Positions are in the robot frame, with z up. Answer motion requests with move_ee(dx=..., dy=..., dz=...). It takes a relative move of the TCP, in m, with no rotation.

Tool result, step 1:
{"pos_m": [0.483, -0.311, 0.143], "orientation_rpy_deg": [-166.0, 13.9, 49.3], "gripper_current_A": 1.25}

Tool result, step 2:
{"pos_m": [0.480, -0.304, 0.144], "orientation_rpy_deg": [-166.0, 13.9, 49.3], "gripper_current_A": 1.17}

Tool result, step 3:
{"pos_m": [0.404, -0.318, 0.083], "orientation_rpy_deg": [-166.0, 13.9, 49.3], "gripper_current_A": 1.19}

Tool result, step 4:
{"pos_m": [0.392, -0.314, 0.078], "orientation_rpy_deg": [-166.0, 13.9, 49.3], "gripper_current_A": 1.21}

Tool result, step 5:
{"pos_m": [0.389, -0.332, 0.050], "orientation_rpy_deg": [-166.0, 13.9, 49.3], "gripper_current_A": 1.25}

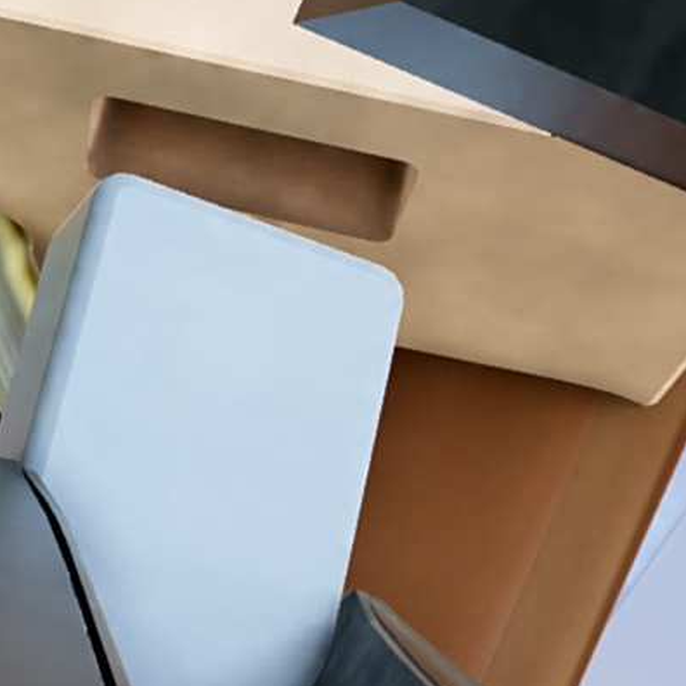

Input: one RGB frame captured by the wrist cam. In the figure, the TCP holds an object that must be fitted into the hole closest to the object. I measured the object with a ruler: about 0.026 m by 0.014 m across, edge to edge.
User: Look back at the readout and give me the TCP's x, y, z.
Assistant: [0.389, -0.332, 0.050]
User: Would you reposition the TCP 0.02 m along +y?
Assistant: move_ee(dx=0.000, dy=0.020, dz=0.000)
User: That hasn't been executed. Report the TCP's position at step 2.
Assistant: [0.480, -0.304, 0.144]
